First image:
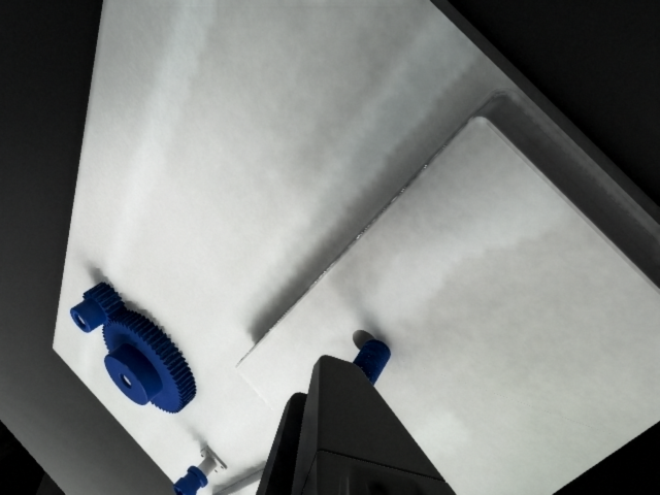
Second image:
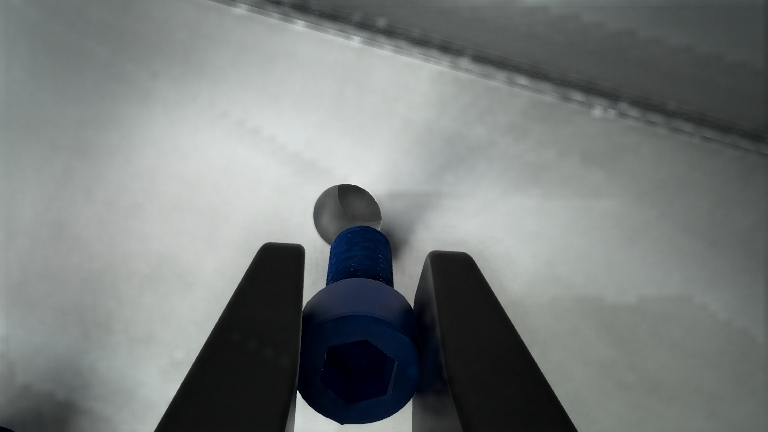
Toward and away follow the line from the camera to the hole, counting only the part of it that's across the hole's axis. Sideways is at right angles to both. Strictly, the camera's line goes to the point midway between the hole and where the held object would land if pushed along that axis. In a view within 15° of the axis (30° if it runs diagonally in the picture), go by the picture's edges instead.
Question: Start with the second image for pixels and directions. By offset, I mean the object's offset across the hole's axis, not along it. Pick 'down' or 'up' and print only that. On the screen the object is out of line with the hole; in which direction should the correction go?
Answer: up
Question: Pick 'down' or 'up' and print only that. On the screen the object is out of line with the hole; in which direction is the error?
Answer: down
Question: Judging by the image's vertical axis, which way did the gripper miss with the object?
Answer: Down
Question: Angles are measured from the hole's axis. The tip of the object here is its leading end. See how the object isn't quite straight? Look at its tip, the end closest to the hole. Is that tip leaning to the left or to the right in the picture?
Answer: Left
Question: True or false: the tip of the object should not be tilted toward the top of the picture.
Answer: True
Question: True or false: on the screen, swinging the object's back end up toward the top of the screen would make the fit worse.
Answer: False
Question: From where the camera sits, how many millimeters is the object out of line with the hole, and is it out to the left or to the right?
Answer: 2.1 mm, to the right
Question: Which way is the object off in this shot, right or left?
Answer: It's off to the right.
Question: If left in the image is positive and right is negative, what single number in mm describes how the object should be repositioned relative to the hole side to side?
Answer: +2.1 mm
